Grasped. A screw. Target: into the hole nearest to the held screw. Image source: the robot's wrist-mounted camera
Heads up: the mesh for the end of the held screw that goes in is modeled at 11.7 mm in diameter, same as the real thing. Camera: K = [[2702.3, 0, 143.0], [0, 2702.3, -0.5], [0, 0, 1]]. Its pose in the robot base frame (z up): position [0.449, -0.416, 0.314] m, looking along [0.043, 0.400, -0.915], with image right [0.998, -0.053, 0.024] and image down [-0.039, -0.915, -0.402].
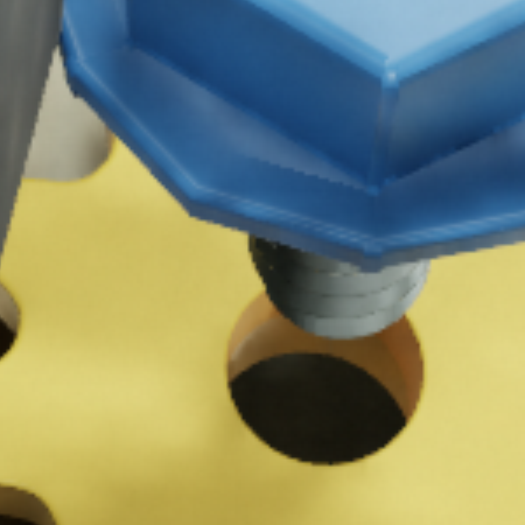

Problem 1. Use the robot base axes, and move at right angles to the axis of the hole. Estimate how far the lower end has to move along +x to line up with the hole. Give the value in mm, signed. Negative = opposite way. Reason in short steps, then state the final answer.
Move right ≈ 0.8 mm, along [0.94, -0.35, 0.00]
Move farther from the camera ≈ -3.3 mm, along [0.35, 0.94, 0.00]
x: 0.8 × 0.94 + -3.3 × 0.35 = -0.4 mm
Answer: -0.4

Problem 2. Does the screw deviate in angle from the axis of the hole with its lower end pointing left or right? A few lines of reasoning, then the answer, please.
Lower end at [343, 263]
30 mm back along its center line: [371, 72]
If it were straight, that would be at [394, 89]
The difference has a component of 27.7 px left
At about 18.63 px/mm, that's 27.7 / 18.63 = 1.5 mm
Its top leans asin(1.5 / 30) = 3° that way, so its lower end points right
Answer: Right

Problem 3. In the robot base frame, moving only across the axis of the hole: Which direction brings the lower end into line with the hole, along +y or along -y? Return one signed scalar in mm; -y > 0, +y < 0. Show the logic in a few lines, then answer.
Move right ≈ 0.8 mm, along [0.94, -0.35, 0.00]
Move farther from the camera ≈ -3.3 mm, along [0.35, 0.94, 0.00]
y: 0.8 × -0.35 + -3.3 × 0.94 = -3.4 mm
Answer: 3.4

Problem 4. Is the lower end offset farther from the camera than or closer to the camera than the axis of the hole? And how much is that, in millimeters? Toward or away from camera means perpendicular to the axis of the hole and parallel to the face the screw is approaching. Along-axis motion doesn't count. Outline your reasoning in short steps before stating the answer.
Lower end at [343, 263], hole at [324, 366]
Gap along the axis ≈ 11.9 mm
Pushed straight in, it lands at [327, 318]
Its miss has a component of 47.0 px farther from the camera
Scale that way ≈ 14.16 px/mm
Offset = 47.0 / 14.16 = 3.3 mm
Answer: Farther, 3.3 mm

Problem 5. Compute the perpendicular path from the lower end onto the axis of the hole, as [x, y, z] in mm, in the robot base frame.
[-0.5, -3.4, 0.0]

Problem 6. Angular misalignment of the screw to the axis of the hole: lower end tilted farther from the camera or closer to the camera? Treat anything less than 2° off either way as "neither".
neither

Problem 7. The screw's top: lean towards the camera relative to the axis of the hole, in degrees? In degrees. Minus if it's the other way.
-1

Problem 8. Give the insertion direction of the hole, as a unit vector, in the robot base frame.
[0.00, 0.00, -1.00]

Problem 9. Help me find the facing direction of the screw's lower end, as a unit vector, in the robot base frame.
[0.04, -0.04, -1.00]
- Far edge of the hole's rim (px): [351, 276]
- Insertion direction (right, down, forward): [-0.02, 0.40, 0.92]
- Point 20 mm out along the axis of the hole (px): [353, 275]
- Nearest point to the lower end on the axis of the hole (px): [340, 314]
